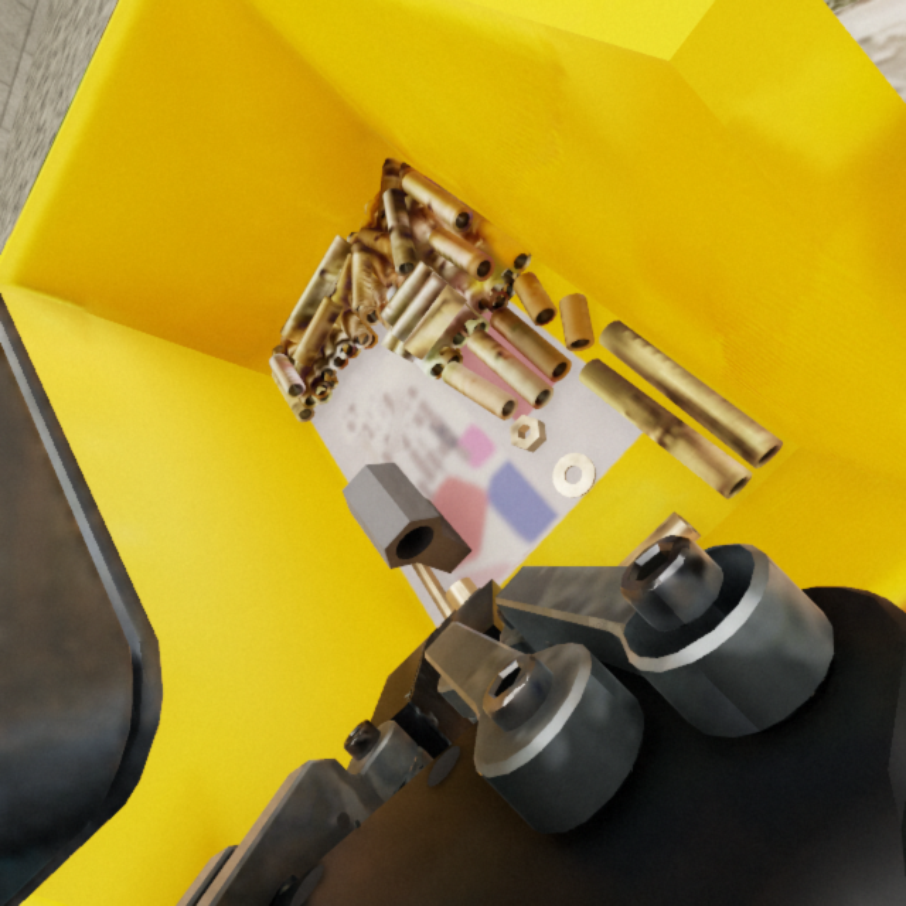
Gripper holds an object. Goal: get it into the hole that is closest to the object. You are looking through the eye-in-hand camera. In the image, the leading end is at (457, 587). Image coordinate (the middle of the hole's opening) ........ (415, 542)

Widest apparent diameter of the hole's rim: 45 px
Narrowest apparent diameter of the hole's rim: 24 px
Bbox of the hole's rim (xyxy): [395, 526, 433, 559]
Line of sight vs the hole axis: 58°
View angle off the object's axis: 70°
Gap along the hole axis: 15 mm
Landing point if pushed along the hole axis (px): (429, 550)
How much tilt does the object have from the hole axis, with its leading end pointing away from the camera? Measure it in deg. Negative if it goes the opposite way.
-5
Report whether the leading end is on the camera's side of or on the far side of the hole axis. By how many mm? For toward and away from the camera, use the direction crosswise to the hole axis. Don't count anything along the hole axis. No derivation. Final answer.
Far side, 8 mm
